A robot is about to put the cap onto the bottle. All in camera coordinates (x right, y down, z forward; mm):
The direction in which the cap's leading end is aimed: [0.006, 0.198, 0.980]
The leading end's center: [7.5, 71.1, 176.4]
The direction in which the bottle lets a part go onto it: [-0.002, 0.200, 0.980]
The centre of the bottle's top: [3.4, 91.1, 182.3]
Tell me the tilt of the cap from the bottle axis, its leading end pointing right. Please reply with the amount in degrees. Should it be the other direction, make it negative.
+0.5
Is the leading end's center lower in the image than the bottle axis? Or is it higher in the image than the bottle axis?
Higher
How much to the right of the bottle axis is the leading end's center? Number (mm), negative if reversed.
+4.1
